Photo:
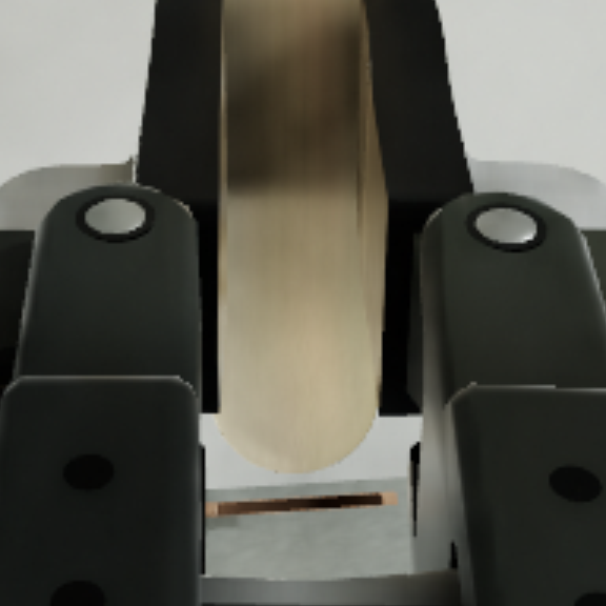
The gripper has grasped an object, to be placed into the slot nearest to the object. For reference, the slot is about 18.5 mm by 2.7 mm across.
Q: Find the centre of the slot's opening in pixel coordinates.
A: (299, 504)
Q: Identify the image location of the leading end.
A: (294, 470)
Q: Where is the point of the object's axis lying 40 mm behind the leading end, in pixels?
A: (294, 110)
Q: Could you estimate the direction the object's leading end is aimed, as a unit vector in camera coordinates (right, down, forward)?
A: [0.01, 0.97, 0.26]
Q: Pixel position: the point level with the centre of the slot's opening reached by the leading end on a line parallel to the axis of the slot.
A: (298, 528)
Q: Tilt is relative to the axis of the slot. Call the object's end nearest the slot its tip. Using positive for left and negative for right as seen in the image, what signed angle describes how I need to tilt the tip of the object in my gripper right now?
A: -4°
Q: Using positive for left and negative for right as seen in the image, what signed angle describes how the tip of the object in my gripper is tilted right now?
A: 4°
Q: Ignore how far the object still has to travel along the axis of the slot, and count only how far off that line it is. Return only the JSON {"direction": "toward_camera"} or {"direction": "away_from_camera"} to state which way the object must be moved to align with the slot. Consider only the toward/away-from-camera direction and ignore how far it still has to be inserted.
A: {"direction": "away_from_camera"}
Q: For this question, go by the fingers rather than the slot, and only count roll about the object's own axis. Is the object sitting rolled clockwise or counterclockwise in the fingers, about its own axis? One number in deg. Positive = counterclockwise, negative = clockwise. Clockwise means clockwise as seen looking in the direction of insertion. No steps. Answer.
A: 2
